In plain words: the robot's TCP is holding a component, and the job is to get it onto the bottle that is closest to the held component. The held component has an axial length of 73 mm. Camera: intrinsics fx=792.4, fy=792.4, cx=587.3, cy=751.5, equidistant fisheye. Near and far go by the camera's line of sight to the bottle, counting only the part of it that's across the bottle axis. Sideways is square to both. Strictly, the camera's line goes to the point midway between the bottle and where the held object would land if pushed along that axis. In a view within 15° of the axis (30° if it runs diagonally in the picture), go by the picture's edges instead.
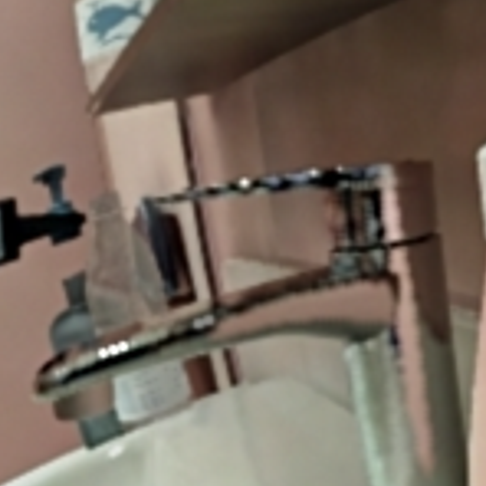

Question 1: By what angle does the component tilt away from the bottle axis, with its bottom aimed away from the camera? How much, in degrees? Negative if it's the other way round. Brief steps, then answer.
If it were straight, the component would be seen about 88° from end-on
It's seen about 88° from end-on
Its upper end leans 88 - 88 = 0°
Answer: 0

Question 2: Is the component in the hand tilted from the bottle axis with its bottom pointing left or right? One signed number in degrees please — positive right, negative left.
0

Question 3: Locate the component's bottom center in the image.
(67, 241)

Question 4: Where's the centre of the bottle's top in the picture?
(73, 274)

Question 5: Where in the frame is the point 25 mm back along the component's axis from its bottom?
(61, 215)

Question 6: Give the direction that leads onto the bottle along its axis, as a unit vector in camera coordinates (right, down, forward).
[0.03, 0.69, 0.72]

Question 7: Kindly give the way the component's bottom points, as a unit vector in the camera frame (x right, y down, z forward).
[0.03, 0.70, 0.71]

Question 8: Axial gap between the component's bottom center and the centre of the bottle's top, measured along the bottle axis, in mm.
Hard to tell at this size: roughly 0 to 45 mm. A closer look would help.

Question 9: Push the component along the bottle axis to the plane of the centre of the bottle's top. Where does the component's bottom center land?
(75, 274)
